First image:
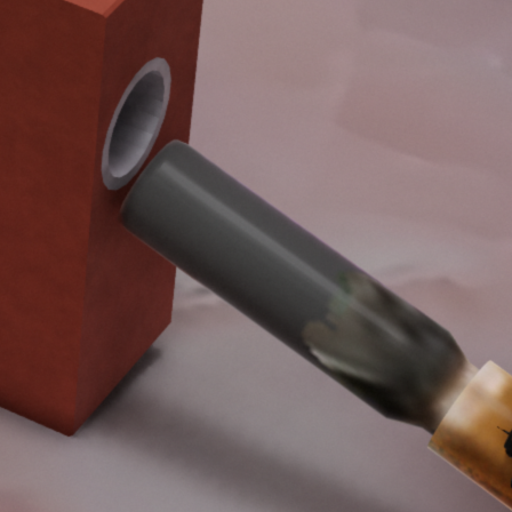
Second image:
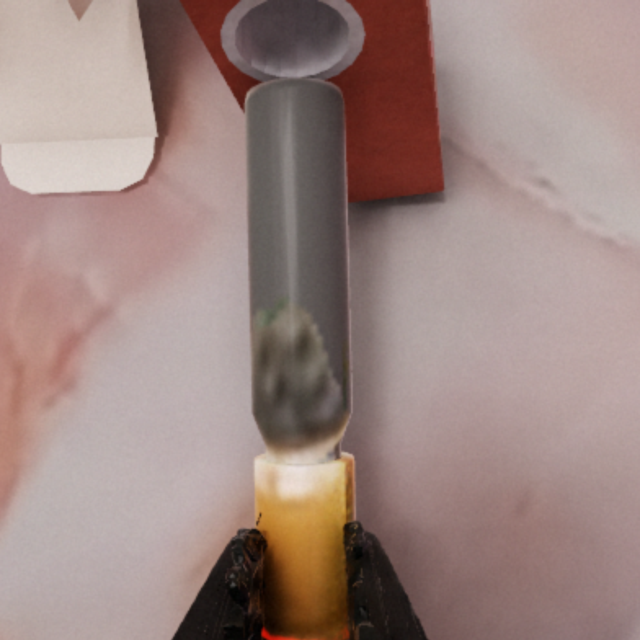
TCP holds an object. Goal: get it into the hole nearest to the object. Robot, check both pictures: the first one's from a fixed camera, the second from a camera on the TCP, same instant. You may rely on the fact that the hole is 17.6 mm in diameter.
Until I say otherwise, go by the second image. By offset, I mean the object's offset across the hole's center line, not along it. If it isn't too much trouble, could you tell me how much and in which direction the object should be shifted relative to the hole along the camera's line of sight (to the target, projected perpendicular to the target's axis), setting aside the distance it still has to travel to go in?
8.4 mm toward the camera
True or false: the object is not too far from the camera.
False
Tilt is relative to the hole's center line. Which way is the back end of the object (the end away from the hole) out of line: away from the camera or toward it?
Away from the camera
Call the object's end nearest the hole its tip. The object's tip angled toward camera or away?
toward
